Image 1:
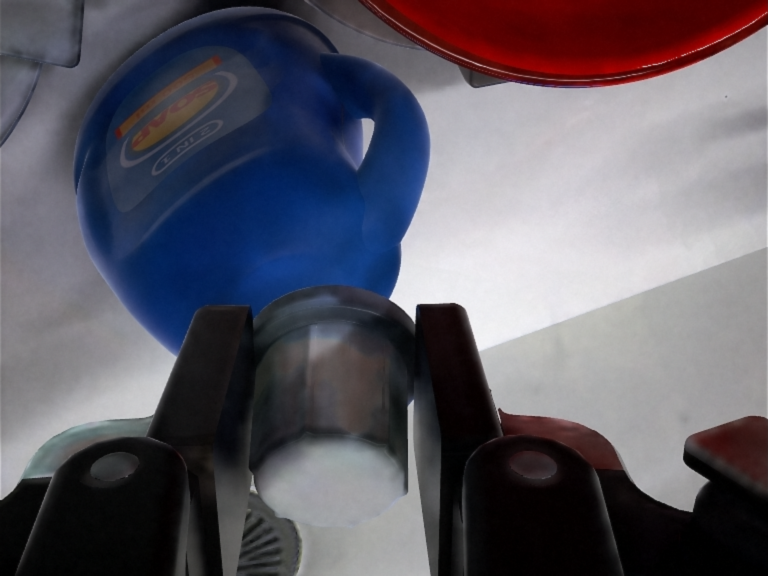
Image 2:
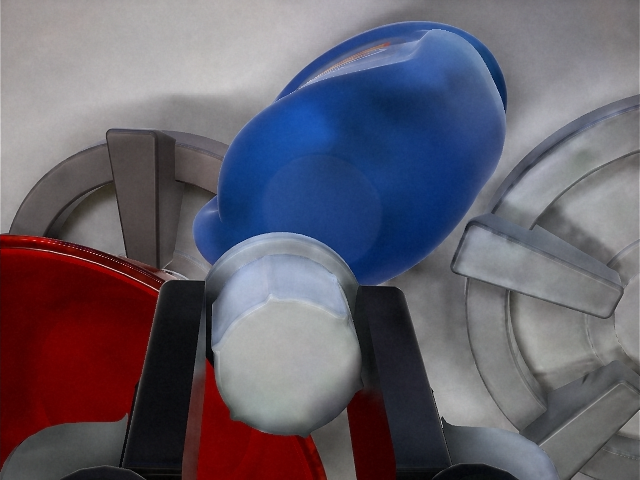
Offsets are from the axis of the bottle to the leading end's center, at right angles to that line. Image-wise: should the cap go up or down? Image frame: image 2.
Up
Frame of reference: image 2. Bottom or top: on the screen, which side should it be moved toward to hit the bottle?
top
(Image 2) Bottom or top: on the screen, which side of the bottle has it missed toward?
bottom
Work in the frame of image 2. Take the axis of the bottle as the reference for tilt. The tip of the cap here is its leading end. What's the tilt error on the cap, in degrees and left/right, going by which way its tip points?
18.6° left
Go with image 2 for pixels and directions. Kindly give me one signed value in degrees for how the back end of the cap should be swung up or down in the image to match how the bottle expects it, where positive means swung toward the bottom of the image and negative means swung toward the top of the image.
+7.7°
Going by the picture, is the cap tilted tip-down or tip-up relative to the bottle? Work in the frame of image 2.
tip-down
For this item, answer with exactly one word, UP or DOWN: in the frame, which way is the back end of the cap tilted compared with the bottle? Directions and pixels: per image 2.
UP
